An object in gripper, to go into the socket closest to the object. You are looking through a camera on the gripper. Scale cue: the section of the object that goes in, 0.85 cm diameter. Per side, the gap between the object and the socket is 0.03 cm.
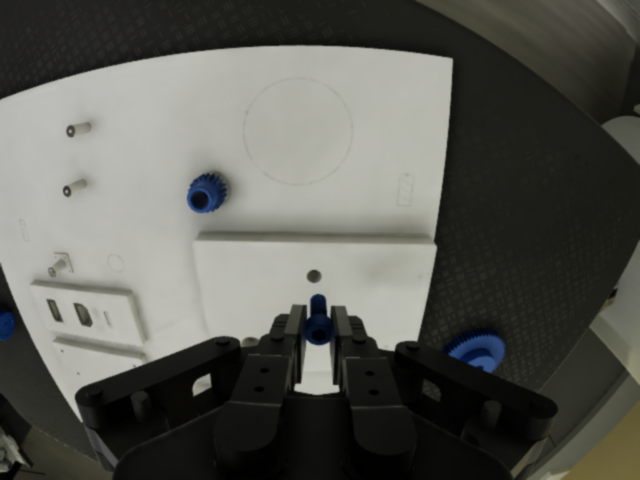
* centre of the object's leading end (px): (318, 299)
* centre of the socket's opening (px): (314, 276)
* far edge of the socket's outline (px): (314, 282)
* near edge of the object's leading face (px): (318, 293)
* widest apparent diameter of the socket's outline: 15 px
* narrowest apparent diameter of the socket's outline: 13 px
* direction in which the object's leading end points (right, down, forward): [-0.02, -0.40, 0.91]
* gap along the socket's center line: 32.0 mm
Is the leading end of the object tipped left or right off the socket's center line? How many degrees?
1° left
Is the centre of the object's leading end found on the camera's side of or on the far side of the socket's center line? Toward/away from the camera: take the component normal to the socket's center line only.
camera's side
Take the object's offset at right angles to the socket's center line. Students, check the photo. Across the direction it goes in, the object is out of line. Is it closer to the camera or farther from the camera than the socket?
Closer
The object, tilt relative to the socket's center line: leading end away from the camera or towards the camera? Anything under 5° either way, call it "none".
none
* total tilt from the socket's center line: 1°
